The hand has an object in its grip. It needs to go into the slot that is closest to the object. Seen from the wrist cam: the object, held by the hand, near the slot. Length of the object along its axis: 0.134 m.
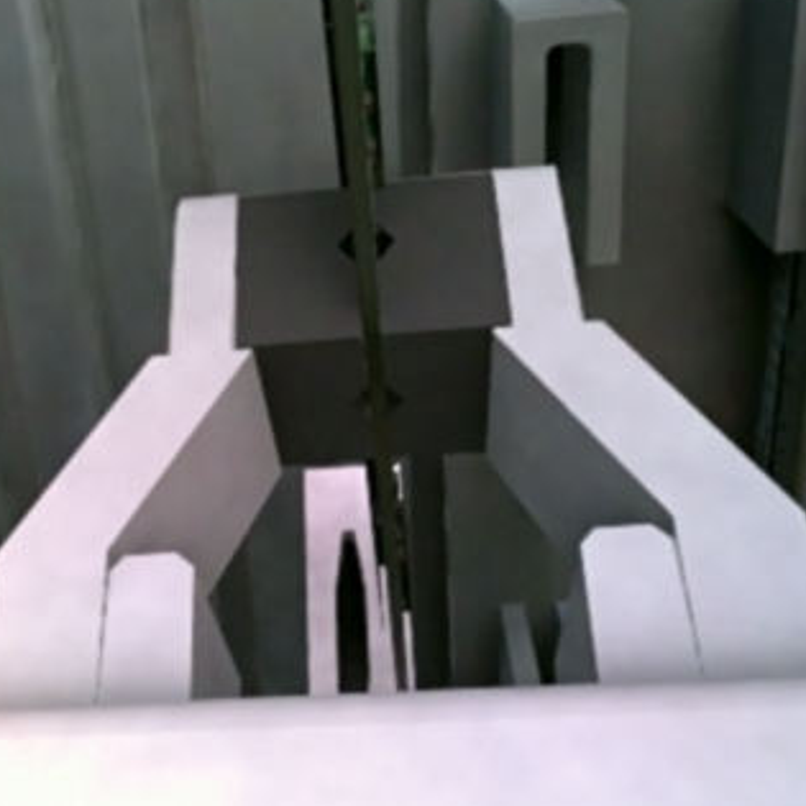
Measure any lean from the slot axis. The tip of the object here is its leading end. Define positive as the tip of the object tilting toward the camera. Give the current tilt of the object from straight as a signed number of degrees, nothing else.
5

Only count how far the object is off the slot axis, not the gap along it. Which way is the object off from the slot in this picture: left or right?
right

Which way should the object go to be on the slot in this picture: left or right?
left

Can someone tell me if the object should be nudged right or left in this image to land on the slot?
It should be nudged left.
